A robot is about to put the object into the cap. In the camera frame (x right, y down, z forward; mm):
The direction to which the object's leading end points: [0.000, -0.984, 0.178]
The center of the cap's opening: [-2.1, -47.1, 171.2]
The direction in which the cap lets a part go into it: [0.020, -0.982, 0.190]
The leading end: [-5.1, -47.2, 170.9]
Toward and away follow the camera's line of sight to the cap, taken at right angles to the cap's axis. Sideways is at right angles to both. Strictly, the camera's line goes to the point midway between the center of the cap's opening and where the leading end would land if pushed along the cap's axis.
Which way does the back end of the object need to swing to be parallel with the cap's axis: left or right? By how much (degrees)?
1 degree left
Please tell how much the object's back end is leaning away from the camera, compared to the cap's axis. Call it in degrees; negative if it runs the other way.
1
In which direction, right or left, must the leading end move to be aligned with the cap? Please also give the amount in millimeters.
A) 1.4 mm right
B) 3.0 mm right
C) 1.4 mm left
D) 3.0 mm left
B
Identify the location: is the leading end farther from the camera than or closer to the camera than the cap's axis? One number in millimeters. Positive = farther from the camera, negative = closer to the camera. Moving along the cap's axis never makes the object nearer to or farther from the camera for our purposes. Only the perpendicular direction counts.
-0.2
